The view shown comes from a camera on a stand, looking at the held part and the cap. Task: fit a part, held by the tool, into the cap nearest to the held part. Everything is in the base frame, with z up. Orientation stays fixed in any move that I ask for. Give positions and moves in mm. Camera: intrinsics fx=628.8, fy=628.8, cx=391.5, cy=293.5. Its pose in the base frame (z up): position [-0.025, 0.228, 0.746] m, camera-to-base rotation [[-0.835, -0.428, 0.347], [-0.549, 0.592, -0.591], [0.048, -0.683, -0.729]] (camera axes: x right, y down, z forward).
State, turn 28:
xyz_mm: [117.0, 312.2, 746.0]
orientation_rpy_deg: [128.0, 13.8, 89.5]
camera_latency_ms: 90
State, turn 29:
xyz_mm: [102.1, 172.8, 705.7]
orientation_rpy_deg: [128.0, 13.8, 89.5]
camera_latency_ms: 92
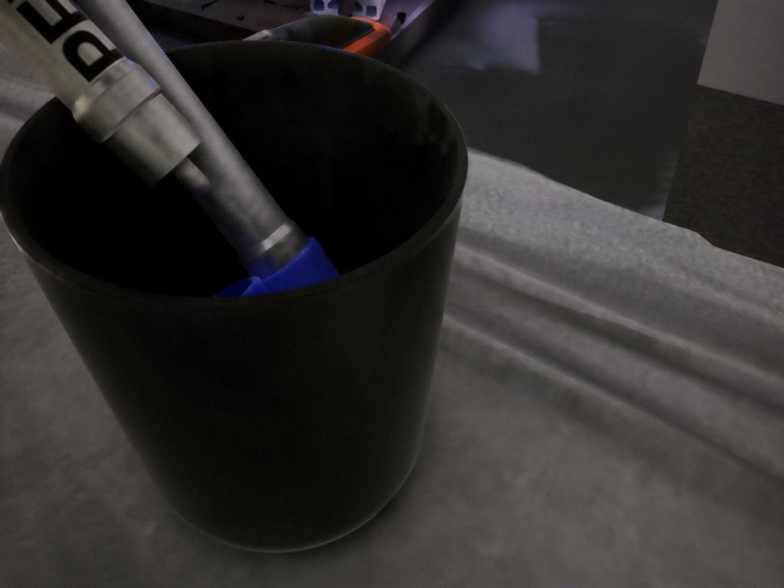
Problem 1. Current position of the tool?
[102.1, 172.8, 705.7]

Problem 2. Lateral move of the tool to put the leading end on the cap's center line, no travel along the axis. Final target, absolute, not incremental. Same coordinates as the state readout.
[109.3, 179.3, 699.7]
